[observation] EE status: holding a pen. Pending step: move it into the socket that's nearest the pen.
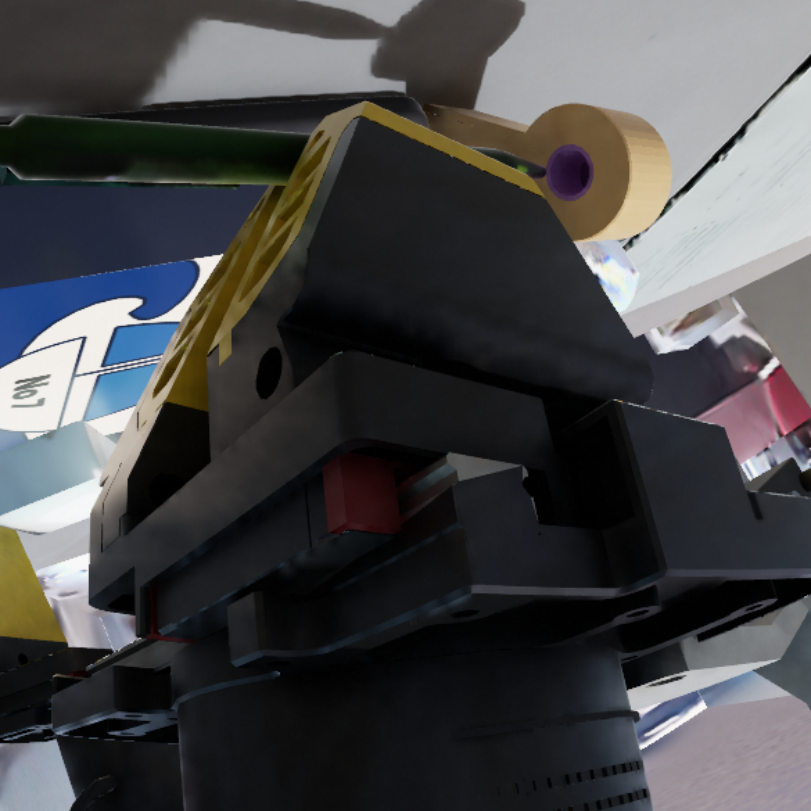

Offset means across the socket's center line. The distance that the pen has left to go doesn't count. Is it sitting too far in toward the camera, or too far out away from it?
Too far out away from it

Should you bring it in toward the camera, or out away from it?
In toward the camera

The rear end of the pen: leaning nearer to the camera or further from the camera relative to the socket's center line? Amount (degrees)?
0.6° further

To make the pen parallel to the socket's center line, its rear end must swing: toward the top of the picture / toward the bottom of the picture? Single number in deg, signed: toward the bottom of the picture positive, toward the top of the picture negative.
-0.1
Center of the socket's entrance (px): (569, 172)
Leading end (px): (543, 172)
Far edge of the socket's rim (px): (549, 171)
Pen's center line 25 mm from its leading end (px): (481, 168)
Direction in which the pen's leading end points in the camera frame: [0.67, 0.01, 0.74]
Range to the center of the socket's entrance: 21.8 cm
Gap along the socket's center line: 0.6 cm
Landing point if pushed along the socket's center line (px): (557, 172)
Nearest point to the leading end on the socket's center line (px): (556, 171)
